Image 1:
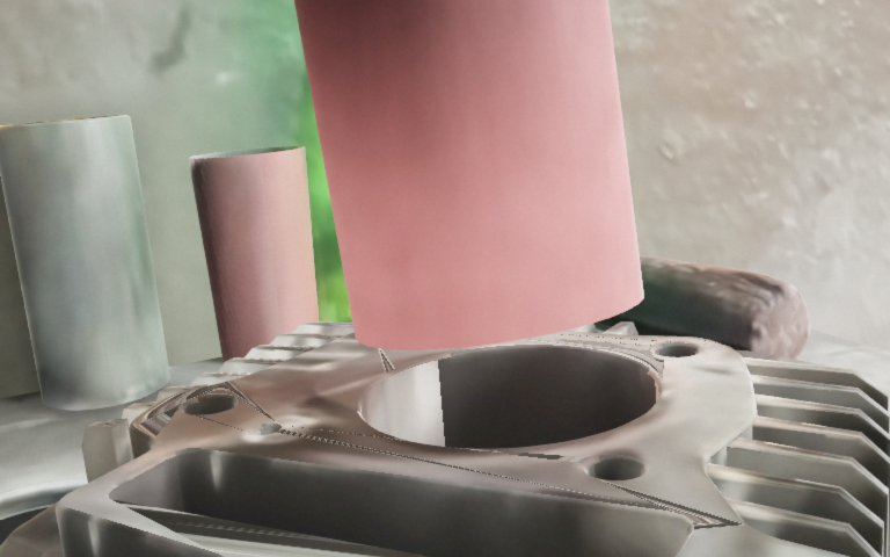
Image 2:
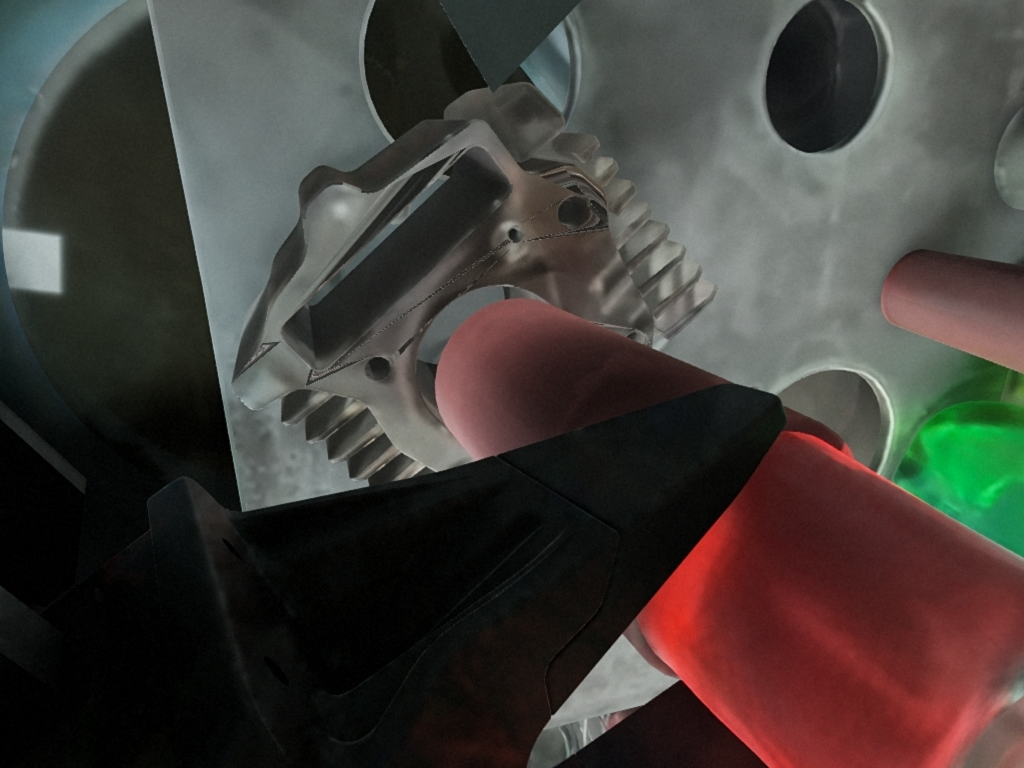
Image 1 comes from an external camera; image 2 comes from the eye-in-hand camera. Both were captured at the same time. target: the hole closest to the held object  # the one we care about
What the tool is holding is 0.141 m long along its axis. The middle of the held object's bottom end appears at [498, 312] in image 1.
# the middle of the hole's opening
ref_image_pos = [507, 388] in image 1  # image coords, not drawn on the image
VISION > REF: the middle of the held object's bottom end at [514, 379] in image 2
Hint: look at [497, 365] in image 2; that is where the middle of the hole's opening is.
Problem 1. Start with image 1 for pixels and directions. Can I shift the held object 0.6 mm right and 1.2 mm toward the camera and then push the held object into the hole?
Not yet. Tilt the held object's tail end 4° right and 4° toward the camera, pivoting on its leading end. Then make that move, and push it straight in.
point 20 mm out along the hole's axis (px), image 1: [499, 267]
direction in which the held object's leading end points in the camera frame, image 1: [0.16, 0.98, 0.13]
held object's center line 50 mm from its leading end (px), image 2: [604, 446]
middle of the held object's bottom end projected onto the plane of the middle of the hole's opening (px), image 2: [501, 365]
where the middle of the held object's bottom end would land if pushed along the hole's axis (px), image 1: [503, 386]
